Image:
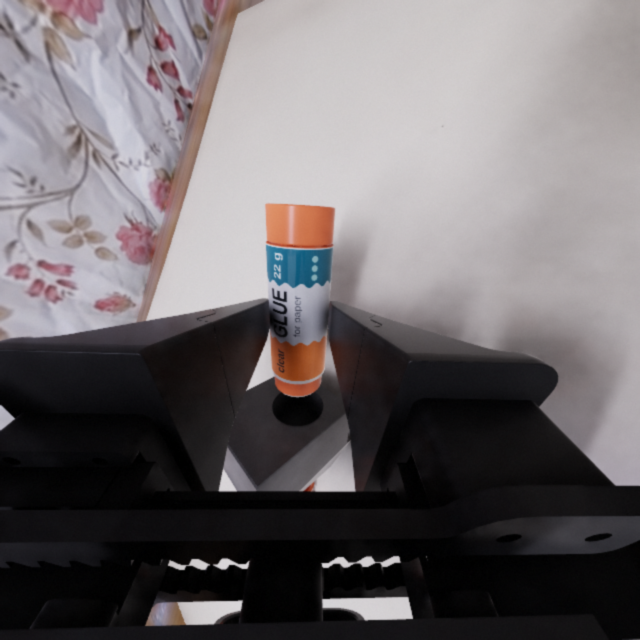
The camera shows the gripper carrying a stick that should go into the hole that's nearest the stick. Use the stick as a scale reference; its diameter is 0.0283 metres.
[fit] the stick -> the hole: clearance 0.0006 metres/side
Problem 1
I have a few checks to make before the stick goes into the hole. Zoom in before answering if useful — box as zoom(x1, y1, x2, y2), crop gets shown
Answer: zoom(70, 120, 400, 450)
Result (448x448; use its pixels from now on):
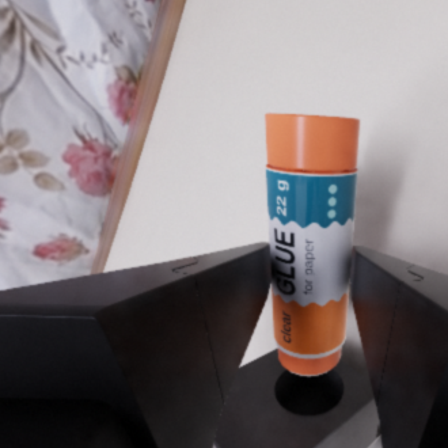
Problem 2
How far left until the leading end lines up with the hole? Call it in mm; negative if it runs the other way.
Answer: 0
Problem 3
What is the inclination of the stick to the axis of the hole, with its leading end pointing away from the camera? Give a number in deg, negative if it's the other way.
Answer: 0.4
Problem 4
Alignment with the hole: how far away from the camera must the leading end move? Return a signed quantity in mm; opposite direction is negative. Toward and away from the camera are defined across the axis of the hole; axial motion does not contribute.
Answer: -2
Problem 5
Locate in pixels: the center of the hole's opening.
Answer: [309, 386]
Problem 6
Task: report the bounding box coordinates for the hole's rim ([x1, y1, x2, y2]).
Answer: [274, 362, 344, 415]
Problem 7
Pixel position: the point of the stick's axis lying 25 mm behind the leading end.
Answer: [310, 305]
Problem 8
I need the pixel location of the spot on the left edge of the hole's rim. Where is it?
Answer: [274, 387]
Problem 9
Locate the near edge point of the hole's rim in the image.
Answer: [309, 415]
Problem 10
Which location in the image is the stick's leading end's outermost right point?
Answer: [338, 356]
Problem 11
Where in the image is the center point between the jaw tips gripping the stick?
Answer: [318, 253]
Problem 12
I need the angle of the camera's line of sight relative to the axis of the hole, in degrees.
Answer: 44.6
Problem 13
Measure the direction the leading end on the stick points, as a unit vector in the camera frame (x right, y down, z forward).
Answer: [-0.05, 0.90, 0.43]
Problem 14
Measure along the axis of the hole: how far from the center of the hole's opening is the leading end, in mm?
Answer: 14 mm
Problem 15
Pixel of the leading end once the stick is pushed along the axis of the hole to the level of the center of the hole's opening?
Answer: [309, 383]
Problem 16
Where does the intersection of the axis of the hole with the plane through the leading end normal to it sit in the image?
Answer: [310, 360]
